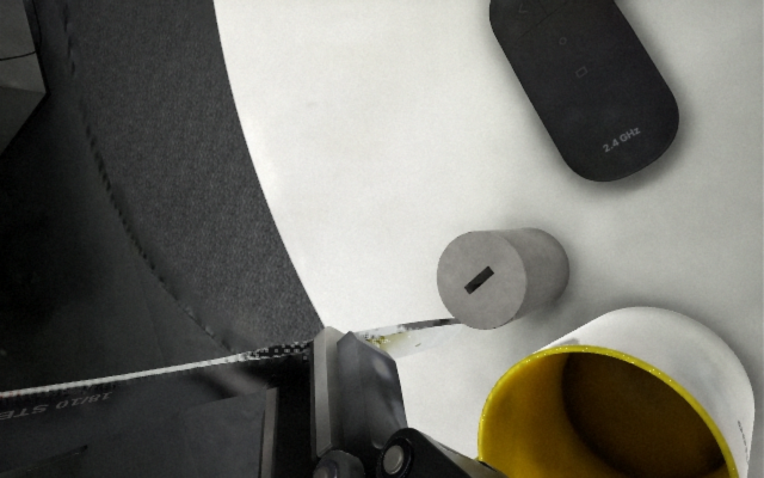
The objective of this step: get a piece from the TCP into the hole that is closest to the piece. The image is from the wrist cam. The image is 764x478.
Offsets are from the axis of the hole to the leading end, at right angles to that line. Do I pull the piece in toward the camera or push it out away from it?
Pull it in toward the camera, 10.8 mm.
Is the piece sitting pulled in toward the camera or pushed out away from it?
Pushed out away from the camera, 10.8 mm.
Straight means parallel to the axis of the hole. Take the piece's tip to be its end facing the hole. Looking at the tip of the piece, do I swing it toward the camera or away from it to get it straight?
Toward
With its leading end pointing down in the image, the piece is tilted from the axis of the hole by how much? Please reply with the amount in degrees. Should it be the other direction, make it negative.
4
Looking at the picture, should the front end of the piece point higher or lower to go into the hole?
higher
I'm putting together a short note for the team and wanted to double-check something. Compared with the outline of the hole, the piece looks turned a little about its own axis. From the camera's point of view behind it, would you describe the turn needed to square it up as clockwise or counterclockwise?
Clockwise
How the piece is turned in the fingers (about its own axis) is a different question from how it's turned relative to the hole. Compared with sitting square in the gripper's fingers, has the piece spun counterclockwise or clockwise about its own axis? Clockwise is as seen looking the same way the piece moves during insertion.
counterclockwise
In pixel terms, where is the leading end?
[455, 330]
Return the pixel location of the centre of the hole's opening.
[478, 280]
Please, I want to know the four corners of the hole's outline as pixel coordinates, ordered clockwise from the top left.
[463, 287], [488, 265], [494, 273], [469, 295]
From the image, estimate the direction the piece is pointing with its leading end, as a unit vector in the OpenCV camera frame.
[0.52, 0.06, 0.85]
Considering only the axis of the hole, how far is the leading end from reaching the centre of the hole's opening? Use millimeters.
14.2 mm
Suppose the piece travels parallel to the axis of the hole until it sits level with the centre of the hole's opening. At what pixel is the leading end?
[470, 324]
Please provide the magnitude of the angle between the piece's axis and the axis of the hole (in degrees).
7 degrees
